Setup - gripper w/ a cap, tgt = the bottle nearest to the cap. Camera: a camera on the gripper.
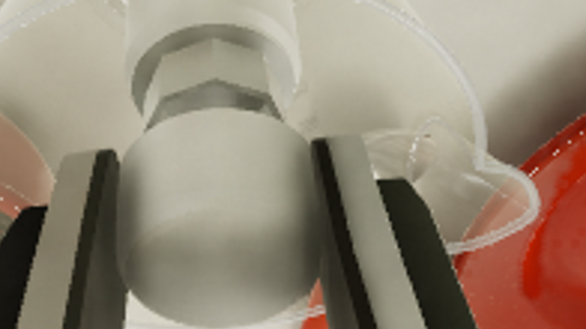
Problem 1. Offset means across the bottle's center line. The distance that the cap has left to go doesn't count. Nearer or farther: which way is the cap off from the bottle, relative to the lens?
Nearer
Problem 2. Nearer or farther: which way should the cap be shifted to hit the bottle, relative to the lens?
Farther
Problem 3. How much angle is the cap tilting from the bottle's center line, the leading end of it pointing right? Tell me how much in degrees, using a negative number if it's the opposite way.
1
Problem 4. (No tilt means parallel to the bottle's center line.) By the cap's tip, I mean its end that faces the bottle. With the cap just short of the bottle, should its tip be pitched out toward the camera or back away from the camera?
Out toward the camera
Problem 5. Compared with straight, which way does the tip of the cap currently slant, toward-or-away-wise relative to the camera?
Away from the camera
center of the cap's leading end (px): (219, 187)
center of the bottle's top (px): (216, 134)
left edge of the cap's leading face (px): (116, 192)
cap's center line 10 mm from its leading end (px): (221, 241)
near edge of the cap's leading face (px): (216, 108)
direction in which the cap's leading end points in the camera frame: [-0.04, -0.54, 0.84]
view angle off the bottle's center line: 47 degrees
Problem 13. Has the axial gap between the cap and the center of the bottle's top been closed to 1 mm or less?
no
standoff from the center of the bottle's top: 14.2 mm
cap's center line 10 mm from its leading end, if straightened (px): (222, 244)
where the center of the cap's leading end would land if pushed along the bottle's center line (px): (216, 122)
